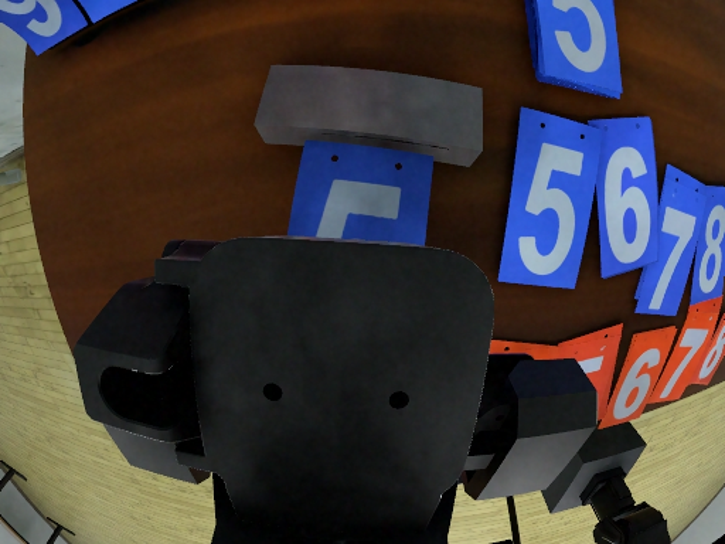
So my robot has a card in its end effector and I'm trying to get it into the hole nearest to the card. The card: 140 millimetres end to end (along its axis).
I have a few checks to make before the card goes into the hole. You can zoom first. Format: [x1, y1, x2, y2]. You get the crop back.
[250, 60, 540, 350]
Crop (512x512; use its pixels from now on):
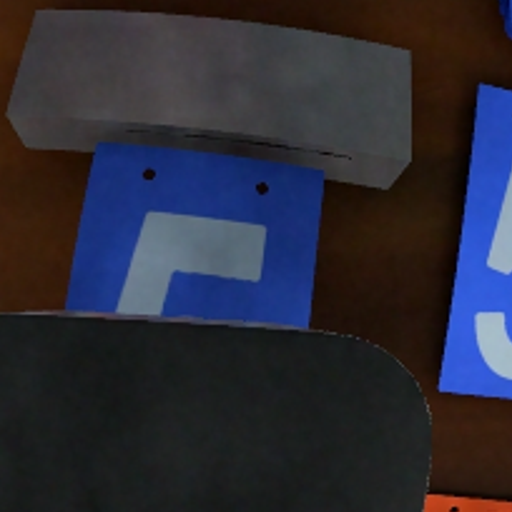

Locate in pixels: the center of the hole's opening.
(235, 140)

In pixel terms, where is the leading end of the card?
(209, 150)

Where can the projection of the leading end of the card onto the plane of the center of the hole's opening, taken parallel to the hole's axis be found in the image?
(211, 140)

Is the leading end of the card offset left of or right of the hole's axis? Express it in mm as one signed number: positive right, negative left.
-8.2

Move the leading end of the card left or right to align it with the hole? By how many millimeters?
8.2 mm right

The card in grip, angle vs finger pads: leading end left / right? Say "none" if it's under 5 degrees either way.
none

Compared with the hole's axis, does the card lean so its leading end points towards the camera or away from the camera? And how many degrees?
1 degree away

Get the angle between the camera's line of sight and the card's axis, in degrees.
63

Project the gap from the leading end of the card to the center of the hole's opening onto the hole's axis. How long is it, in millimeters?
4.0 mm

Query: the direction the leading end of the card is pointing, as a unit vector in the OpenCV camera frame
[0.11, -0.99, 0.09]
